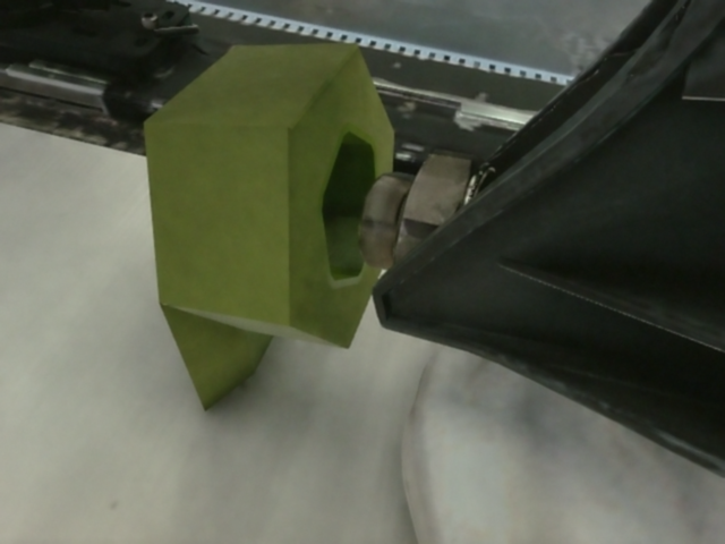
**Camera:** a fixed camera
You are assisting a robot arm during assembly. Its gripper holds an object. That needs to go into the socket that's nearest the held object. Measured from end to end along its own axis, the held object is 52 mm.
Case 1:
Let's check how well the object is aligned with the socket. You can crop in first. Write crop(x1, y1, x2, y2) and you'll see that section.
crop(180, 40, 480, 340)
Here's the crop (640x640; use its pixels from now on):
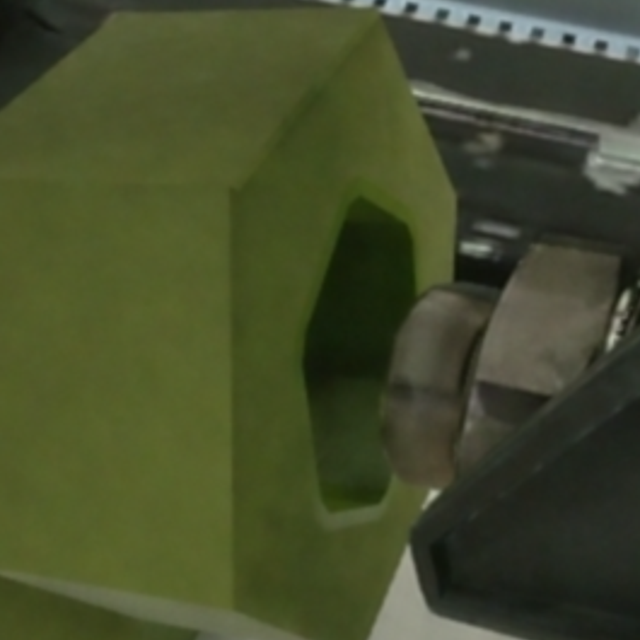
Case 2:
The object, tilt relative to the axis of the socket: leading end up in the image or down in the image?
up
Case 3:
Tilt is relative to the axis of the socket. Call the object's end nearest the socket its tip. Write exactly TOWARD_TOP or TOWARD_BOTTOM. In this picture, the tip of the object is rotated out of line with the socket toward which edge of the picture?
TOWARD_TOP
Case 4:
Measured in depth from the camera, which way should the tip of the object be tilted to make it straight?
Toward the camera
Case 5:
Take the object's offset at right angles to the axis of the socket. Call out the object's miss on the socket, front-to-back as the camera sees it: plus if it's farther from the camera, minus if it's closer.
-4.0 mm
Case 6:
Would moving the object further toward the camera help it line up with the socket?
No
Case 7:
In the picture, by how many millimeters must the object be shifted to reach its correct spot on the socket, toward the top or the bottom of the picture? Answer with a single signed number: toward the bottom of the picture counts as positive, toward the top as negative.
-1.7 mm
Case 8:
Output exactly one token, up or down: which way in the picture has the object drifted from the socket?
down
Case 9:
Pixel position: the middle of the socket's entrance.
[370, 361]
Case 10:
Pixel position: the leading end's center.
[421, 379]
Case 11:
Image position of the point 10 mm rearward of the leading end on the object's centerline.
[492, 395]
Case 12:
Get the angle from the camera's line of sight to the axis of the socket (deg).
69.5
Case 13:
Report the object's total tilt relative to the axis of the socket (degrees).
8.6
